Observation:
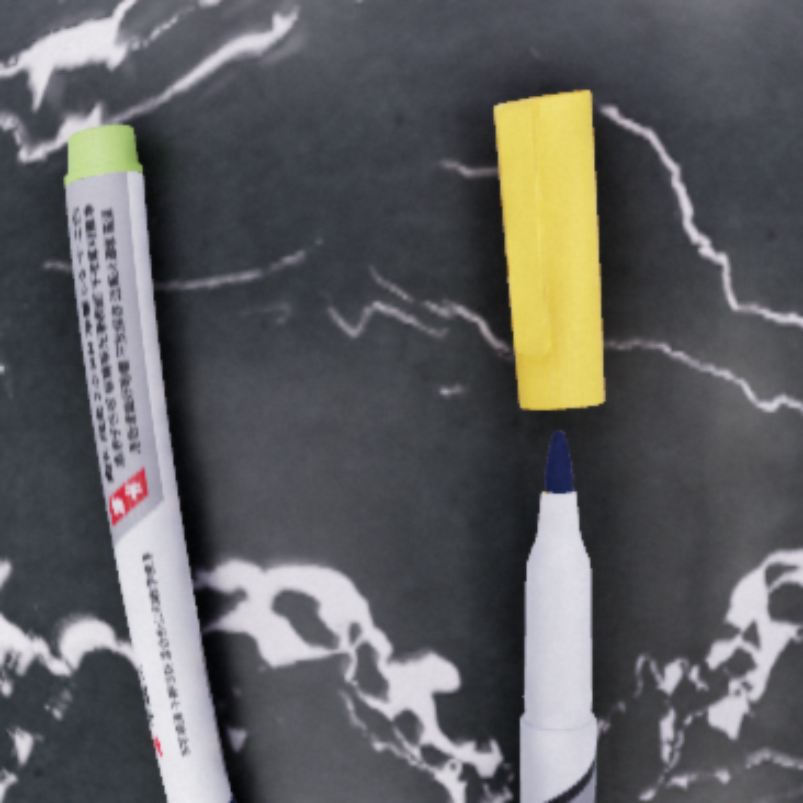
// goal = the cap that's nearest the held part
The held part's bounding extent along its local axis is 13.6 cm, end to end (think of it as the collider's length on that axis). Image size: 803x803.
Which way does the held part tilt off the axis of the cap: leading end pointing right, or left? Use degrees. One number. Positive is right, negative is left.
4
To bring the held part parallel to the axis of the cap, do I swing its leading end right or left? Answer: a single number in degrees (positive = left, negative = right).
4
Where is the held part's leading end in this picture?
[558, 430]
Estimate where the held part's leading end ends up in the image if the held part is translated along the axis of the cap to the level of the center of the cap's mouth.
[557, 412]
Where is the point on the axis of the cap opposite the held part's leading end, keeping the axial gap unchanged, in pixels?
[563, 421]
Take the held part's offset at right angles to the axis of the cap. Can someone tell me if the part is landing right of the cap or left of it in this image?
It's landing left of it.
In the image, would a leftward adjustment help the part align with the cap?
No
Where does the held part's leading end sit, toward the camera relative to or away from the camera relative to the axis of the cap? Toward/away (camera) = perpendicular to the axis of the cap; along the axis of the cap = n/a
toward
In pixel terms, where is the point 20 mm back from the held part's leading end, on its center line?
[558, 590]
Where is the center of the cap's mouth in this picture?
[562, 404]
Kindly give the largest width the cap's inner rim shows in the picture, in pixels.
73
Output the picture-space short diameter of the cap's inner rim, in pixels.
7
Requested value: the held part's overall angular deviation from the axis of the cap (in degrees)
5
